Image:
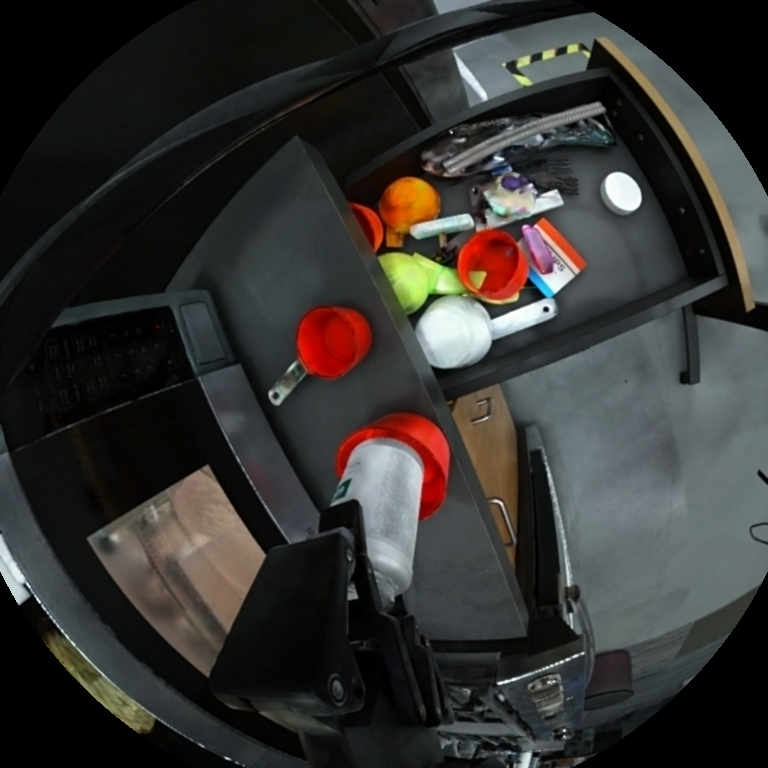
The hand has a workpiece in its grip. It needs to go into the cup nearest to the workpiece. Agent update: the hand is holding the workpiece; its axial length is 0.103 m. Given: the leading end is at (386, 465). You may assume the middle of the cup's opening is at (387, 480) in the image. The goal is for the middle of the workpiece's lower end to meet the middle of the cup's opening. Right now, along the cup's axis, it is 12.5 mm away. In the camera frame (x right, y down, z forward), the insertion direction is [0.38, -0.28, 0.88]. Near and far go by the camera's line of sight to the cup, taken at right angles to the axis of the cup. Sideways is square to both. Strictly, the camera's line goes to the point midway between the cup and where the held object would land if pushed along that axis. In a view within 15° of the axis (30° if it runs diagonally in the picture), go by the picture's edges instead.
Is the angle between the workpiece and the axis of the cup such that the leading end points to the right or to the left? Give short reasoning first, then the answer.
Leading end at (386, 465)
50 mm back along its center line: (372, 519)
If it were straight, that would be at (354, 508)
The difference has a component of 21.5 px to the right
At about 1.72 px/mm, that's 21.5 / 1.72 = 12.5 mm
Its tail end leans asin(12.5 / 50) = 14° that way, so its leading end points to the left
So: Left
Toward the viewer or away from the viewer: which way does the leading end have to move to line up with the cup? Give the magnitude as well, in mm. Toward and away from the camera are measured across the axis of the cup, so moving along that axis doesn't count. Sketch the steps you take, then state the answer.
Leading end at (386, 465), cup at (387, 480)
Gap along the axis ≈ 12.5 mm
Pushed straight in, it lands at (393, 456)
Its miss has a component of 22.7 px toward the viewer
Scale that way ≈ 1.01 px/mm
Offset = 22.7 / 1.01 = 22.5 mm
So: Away, 22.5 mm
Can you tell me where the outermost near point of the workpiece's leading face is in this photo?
(403, 441)
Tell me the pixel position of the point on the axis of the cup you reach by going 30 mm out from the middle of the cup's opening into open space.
(371, 502)
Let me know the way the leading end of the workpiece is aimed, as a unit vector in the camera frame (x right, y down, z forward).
[0.17, -0.42, 0.89]
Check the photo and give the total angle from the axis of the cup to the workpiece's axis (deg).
14 deg
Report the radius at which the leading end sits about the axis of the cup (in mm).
23.5 mm
